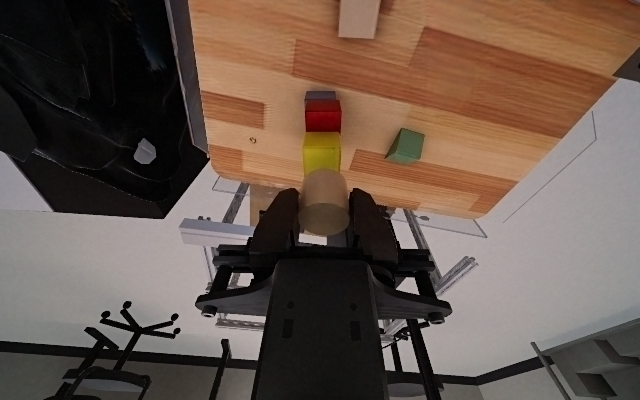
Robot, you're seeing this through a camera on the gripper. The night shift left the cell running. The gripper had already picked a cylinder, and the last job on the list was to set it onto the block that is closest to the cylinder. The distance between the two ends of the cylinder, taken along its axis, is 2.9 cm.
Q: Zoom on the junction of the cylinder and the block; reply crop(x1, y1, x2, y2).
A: crop(200, 90, 360, 250)
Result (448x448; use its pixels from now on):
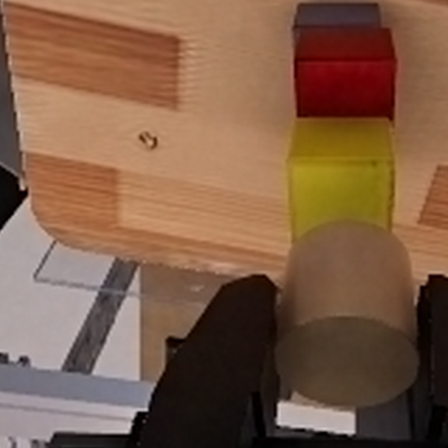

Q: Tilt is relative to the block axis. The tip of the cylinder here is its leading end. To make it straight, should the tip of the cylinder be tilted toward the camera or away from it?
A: The tip should be tilted 4° away from the camera.

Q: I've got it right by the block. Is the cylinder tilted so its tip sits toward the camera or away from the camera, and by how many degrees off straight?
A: Tip toward the camera, 4°

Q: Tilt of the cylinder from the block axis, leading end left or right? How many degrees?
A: 0 degrees

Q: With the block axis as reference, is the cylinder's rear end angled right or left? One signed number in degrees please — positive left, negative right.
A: 0

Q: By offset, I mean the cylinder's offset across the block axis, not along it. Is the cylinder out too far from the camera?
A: No

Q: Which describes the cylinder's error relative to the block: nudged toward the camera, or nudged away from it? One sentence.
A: It's nudged toward the camera.
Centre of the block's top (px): (340, 209)
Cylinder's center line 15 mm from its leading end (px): (347, 315)
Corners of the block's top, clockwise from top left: (285, 162), (395, 161), (390, 252), (292, 252)
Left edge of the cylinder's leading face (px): (285, 267)
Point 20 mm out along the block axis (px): (339, 252)
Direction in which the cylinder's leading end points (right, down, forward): [0.03, -0.71, 0.71]
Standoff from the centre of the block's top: 32.2 mm
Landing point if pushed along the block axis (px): (348, 197)
